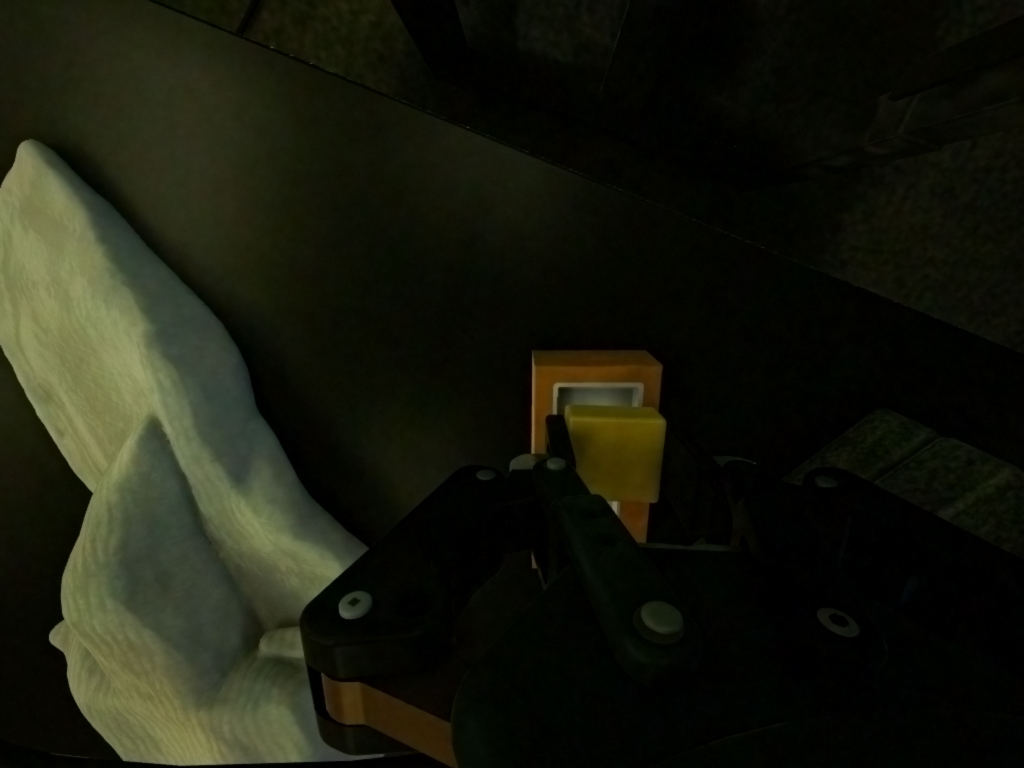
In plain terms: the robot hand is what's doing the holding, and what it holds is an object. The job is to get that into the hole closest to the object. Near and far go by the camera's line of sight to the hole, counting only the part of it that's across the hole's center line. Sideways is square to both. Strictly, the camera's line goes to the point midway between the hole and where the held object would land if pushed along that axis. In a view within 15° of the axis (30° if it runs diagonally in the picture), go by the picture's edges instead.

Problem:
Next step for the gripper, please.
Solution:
Swing the object's rear end 4° farther from the camera, pivoting on its leading end. Shift the object 1.8 mm farther from the camera. Then guide it straight in.
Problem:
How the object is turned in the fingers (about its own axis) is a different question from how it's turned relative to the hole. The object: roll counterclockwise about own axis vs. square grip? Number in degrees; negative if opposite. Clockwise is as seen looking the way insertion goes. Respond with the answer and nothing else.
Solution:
-1
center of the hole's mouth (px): (596, 422)
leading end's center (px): (606, 444)
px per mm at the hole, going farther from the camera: 2.2
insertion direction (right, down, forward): [0.01, -0.29, 0.96]
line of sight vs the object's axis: 22°
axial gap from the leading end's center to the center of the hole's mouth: 26.0 mm
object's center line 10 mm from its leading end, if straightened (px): (612, 456)
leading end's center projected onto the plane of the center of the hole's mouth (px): (595, 418)
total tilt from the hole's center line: 4°
